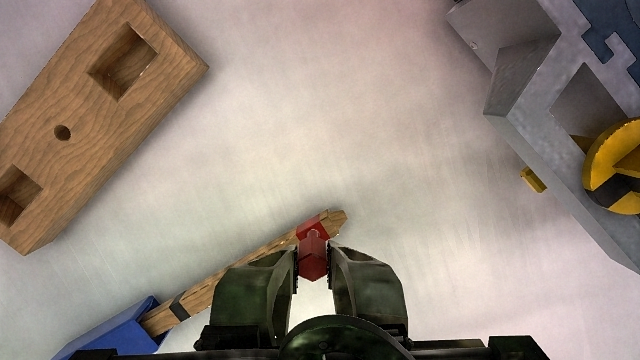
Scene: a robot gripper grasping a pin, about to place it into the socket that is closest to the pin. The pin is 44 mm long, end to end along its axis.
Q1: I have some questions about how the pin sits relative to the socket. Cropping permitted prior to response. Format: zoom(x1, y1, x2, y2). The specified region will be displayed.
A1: zoom(280, 170, 380, 270)
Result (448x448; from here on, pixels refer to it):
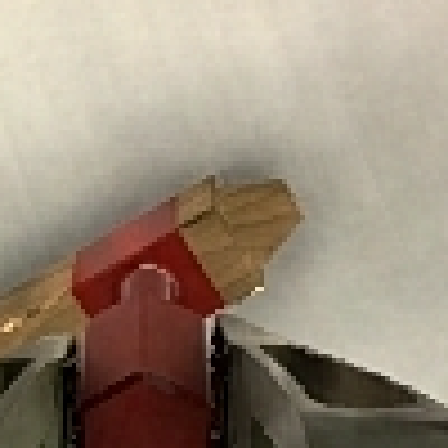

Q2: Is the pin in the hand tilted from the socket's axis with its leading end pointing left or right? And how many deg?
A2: 1.4° left

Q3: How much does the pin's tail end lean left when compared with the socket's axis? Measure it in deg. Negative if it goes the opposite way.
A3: -1.4

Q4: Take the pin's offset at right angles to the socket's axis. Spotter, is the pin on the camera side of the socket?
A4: Yes

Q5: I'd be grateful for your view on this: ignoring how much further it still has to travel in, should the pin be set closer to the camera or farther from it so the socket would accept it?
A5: farther

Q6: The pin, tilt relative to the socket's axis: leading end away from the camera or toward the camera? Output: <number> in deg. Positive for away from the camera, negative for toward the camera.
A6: -4.4

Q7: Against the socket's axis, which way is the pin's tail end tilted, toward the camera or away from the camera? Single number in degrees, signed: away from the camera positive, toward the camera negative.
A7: 4.4
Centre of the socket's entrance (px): (149, 299)
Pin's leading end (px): (146, 272)
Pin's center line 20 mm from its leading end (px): (146, 340)
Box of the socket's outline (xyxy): [113, 265, 185, 332]
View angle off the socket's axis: 24.7°
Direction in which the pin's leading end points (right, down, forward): [-0.02, -0.32, 0.95]
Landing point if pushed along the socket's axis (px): (147, 259)
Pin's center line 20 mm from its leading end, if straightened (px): (143, 330)
